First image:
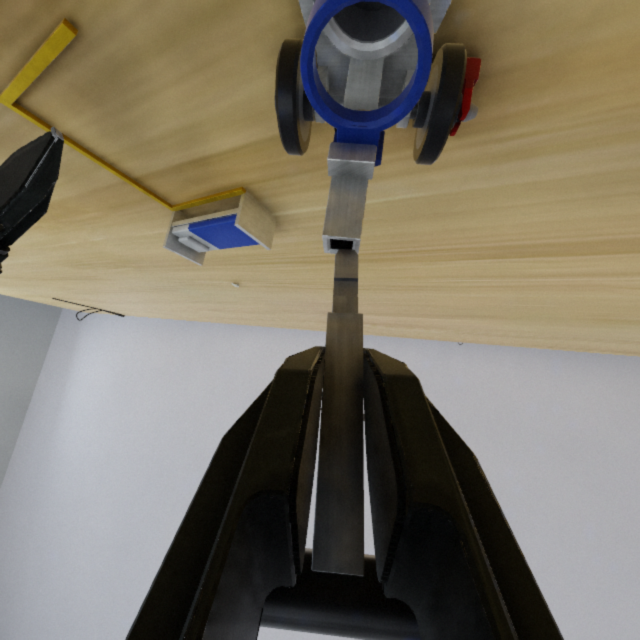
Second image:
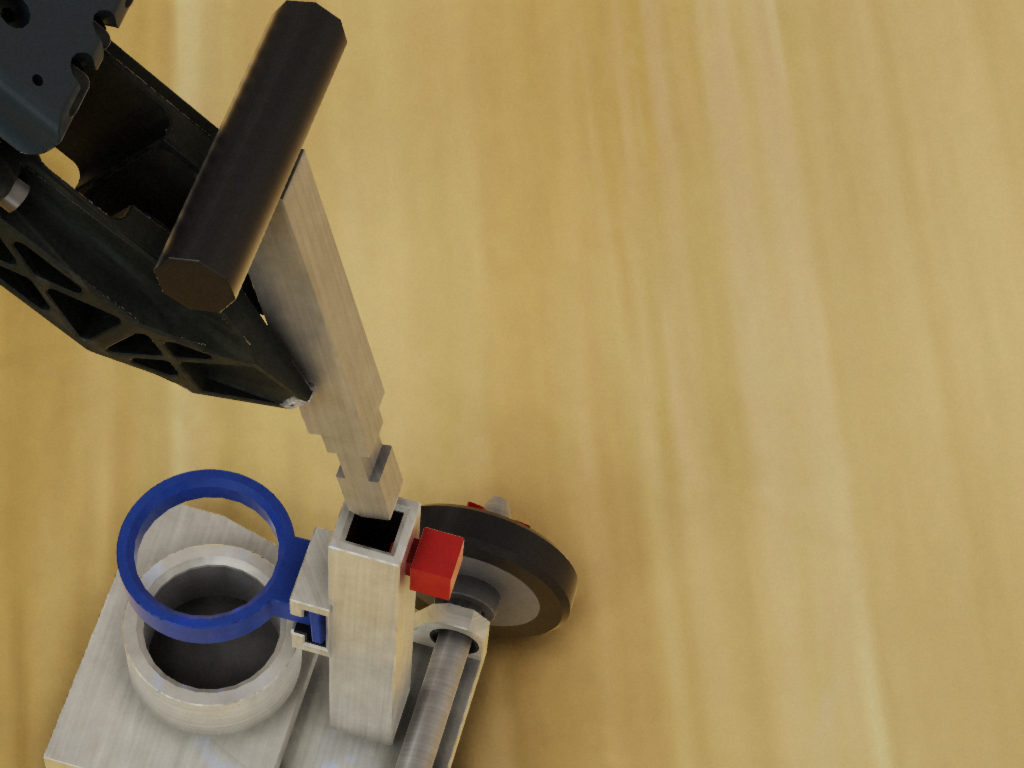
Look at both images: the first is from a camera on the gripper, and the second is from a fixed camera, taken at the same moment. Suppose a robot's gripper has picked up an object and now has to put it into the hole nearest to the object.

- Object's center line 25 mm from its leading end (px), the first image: (344, 307)
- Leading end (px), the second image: (379, 506)
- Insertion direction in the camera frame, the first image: [0.15, -0.97, 0.19]
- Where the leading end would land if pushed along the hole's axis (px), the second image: (379, 513)
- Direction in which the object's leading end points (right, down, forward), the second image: [0.17, 0.62, 0.77]
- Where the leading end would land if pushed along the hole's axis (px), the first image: (347, 247)
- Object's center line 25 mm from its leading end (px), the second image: (352, 430)
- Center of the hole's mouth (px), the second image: (374, 524)
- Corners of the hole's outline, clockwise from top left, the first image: (328, 239), (354, 241), (352, 253), (329, 251)
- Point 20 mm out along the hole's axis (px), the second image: (376, 477)
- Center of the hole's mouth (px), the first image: (340, 246)
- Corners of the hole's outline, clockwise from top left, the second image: (357, 495), (406, 509), (391, 553), (342, 539)
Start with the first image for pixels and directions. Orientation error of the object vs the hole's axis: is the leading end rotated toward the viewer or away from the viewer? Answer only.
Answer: Away
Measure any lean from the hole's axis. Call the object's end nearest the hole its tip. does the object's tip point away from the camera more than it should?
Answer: yes
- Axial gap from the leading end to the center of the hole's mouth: 2.9 mm
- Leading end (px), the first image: (346, 254)
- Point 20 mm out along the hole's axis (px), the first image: (334, 292)
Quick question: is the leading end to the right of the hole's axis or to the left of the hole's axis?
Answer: Right
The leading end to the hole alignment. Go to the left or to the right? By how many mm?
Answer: 2.7 mm left
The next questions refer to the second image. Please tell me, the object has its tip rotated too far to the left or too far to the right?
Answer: Too far to the right.
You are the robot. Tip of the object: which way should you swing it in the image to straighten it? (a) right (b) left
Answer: b
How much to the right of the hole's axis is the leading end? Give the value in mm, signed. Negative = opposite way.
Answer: +0.9
